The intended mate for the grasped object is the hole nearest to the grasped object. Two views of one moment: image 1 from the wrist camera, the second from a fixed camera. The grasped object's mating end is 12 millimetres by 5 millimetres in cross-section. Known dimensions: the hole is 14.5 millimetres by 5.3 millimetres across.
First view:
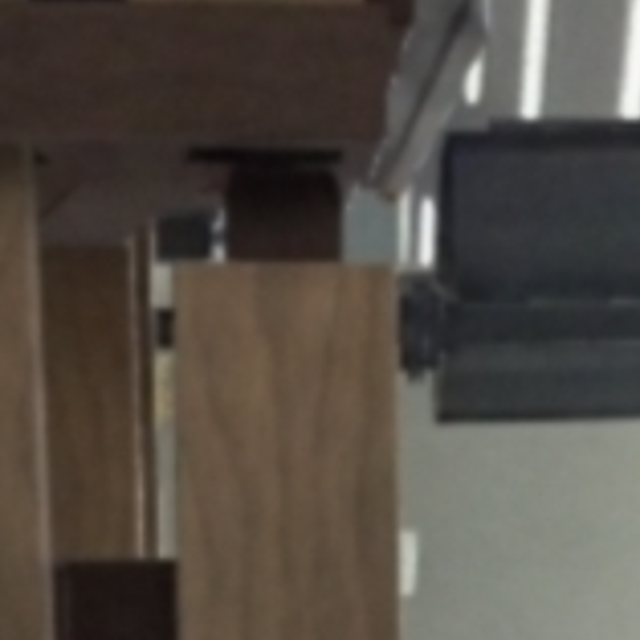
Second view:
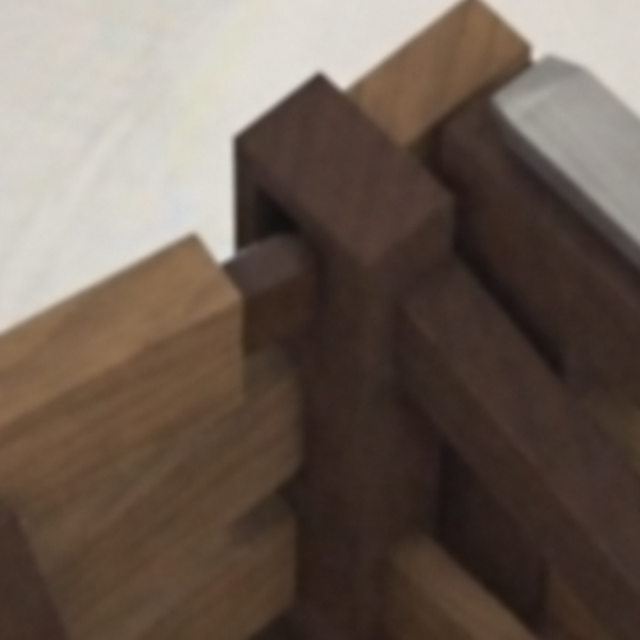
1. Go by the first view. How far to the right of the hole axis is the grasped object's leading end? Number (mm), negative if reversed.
+2.0
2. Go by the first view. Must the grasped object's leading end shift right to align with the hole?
No
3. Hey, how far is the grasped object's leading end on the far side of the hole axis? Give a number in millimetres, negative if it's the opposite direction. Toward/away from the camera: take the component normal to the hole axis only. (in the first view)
+5.4
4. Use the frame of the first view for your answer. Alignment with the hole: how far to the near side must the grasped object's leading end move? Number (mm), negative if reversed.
+5.4
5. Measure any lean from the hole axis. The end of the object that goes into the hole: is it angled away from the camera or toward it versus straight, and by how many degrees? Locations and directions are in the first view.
Away from the camera, 11°
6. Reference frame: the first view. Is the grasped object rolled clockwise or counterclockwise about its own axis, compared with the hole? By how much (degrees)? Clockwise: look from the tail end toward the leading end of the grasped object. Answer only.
0 degrees
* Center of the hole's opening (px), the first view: (261,156)
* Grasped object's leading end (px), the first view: (282,175)
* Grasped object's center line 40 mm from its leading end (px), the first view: (288,570)
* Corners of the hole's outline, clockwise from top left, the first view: (185,149), (337,150), (334,162), (188,162)
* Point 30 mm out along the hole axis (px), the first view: (267,468)
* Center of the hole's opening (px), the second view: (277,242)
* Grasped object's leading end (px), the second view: (308,271)
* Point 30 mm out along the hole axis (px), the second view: (50,419)
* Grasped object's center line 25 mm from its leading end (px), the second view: (90,386)
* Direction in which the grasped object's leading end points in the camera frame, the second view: [0.85, -0.45, 0.26]
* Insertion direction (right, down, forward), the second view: [0.74, -0.58, 0.33]
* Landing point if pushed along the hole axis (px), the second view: (313,266)
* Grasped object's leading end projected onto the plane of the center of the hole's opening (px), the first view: (281,167)
